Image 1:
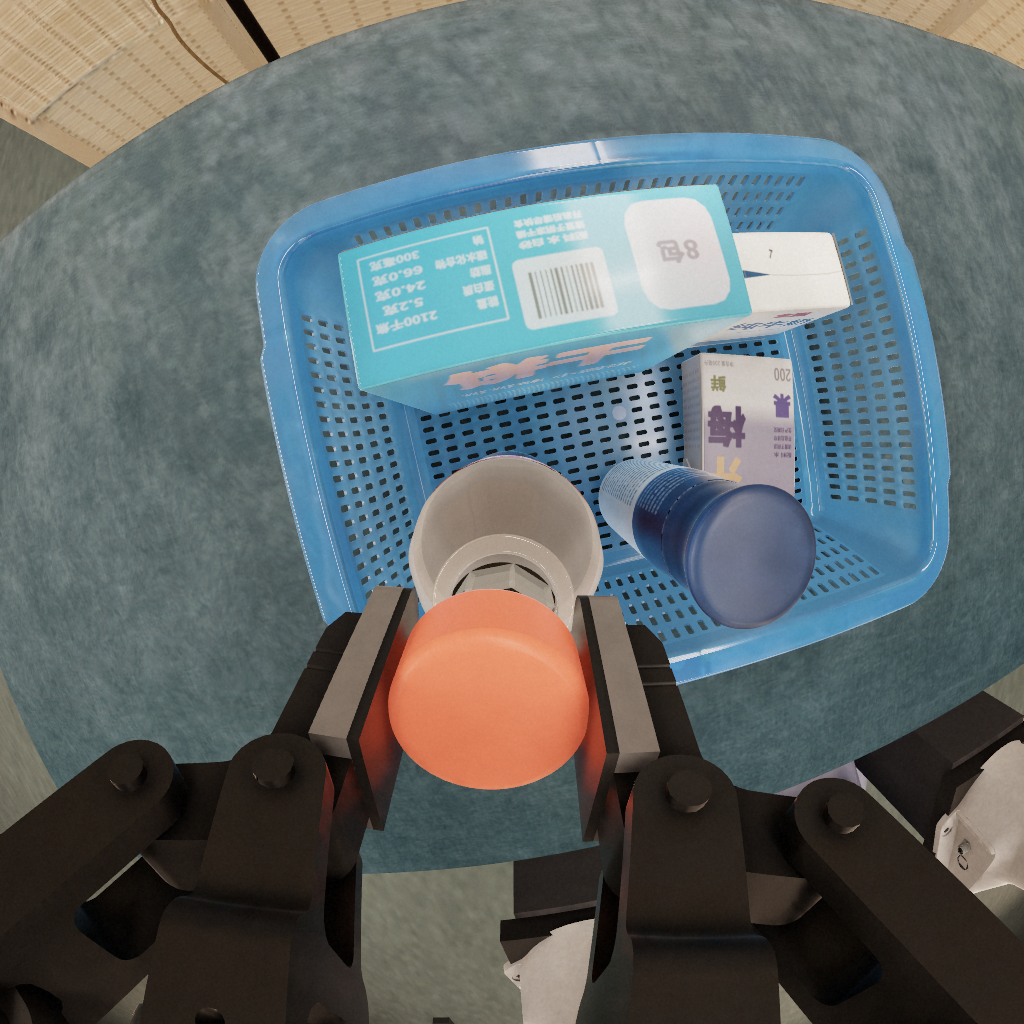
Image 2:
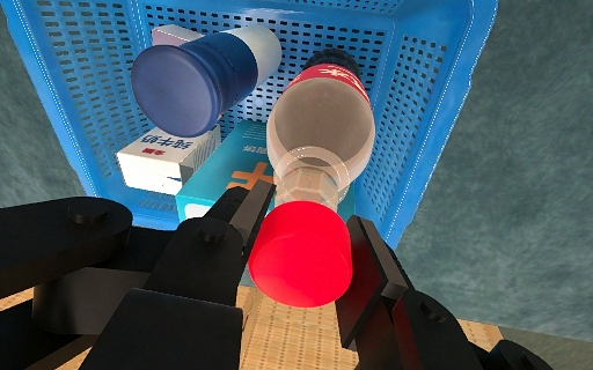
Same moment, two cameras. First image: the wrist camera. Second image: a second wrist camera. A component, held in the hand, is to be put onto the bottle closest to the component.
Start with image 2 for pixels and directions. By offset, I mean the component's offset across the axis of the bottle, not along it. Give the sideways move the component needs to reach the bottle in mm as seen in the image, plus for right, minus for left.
-1.5 mm
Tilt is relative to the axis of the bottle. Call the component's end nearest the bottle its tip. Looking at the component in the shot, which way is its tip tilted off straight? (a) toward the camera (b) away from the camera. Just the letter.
b
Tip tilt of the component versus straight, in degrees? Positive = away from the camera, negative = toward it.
+6°
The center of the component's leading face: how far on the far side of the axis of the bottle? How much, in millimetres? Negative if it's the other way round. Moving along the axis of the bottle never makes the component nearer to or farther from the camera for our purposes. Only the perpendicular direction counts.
+0.3
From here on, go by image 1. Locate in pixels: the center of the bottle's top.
[501, 639]
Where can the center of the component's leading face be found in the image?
[491, 664]
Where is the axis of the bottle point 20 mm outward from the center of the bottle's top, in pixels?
[499, 688]
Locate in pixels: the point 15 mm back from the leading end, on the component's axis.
[488, 717]
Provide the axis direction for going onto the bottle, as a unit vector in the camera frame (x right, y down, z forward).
[0.00, -0.14, 0.99]
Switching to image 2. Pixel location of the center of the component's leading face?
[304, 236]
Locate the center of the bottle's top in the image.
[304, 213]
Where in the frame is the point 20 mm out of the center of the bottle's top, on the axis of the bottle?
[296, 255]
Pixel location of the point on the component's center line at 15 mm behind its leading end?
[299, 270]
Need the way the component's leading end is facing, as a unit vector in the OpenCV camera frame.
[0.12, -0.46, 0.88]
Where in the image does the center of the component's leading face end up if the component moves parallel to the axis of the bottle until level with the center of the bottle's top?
[308, 214]
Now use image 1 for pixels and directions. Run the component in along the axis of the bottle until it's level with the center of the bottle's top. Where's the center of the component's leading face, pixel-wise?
[493, 639]
